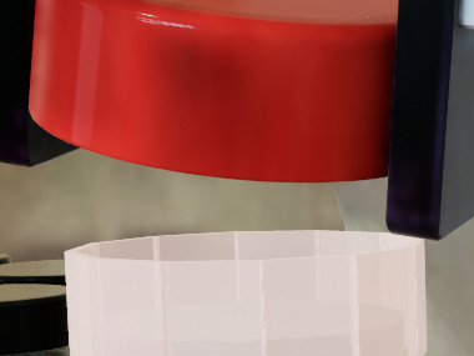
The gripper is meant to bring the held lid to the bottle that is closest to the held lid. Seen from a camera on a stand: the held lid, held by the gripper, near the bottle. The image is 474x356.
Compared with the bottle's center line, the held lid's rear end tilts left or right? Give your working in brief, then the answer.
Lower end at [238, 125]
10 mm back along its center line: [245, 51]
If it were straight, that would be at [235, 49]
The difference has a component of 9.1 px right
At about 7.62 px/mm, that's 9.1 / 7.62 = 1.2 mm
Its rear end leans asin(1.2 / 10) = 7° that way, so its lower end points left
=> Right

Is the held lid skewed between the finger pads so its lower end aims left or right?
Left

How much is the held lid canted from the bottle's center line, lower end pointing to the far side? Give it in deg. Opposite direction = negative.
13

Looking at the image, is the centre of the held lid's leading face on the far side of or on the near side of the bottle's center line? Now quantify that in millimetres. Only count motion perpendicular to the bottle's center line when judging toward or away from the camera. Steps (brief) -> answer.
Lower end at [238, 125], bottle at [247, 244]
Gap along the axis ≈ 16.2 mm
Pushed straight on, it lands at [243, 246]
Its miss has a component of 1.2 px to the near side
Scale that way ≈ 0.62 px/mm
Offset = 1.2 / 0.62 = 1.9 mm
=> Near side, 1.9 mm
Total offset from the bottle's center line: 2.0 mm
